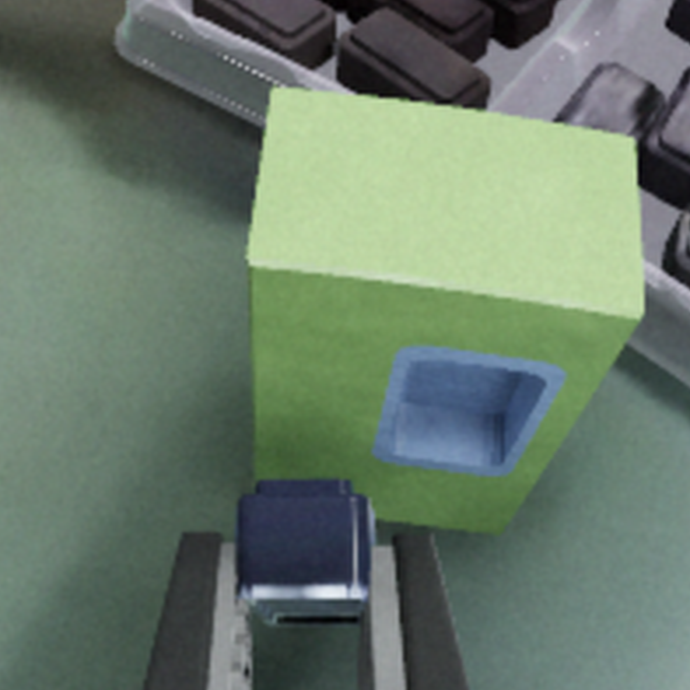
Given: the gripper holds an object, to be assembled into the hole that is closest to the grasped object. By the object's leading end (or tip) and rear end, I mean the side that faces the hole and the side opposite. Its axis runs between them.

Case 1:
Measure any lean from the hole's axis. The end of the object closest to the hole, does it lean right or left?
It leans left.
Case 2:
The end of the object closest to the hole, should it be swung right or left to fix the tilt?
It should be swung right.
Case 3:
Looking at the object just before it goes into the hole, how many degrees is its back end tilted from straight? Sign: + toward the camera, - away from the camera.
-7°
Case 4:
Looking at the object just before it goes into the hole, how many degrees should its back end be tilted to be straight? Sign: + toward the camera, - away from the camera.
+7°
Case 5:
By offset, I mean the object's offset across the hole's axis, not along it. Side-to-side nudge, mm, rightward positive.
17 mm
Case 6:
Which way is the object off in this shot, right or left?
It's off to the left.
